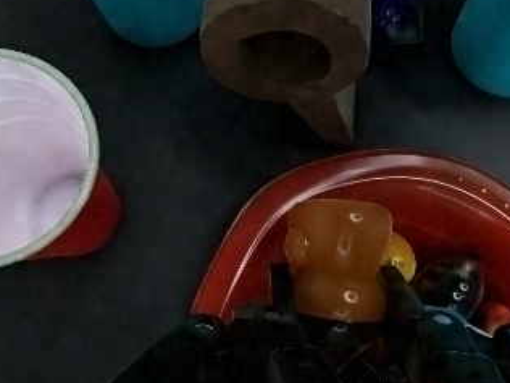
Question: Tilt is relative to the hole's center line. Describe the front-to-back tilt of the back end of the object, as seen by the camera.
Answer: Leaning away from the camera
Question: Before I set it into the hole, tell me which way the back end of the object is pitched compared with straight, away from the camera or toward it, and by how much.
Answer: Away from the camera by 12.4°
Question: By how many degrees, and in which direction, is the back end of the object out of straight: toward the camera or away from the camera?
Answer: 12.4°, away from the camera
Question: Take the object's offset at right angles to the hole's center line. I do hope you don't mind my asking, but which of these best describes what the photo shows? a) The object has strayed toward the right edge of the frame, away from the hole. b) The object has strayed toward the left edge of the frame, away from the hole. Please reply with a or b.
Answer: a
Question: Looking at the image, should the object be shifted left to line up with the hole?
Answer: Yes
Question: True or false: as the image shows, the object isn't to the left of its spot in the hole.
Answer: True
